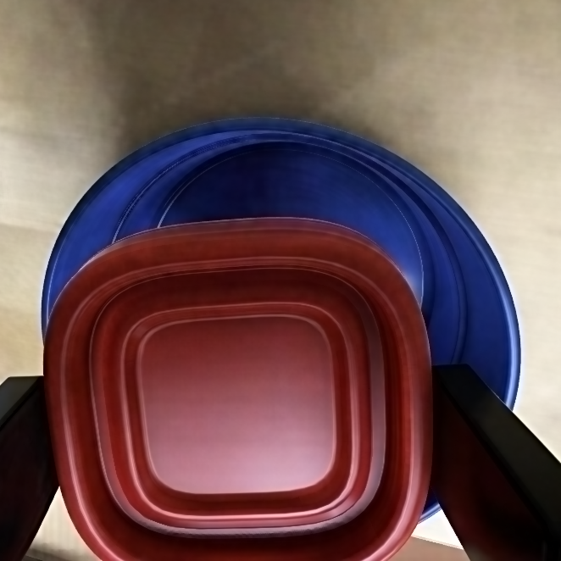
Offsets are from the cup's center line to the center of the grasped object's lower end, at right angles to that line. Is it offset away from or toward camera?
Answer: Toward
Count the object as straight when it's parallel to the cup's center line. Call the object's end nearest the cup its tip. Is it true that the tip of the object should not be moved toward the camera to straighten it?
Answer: No
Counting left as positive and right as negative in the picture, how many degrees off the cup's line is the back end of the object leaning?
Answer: -7°
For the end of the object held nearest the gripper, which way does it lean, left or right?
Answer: right
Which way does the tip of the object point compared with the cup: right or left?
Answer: Left
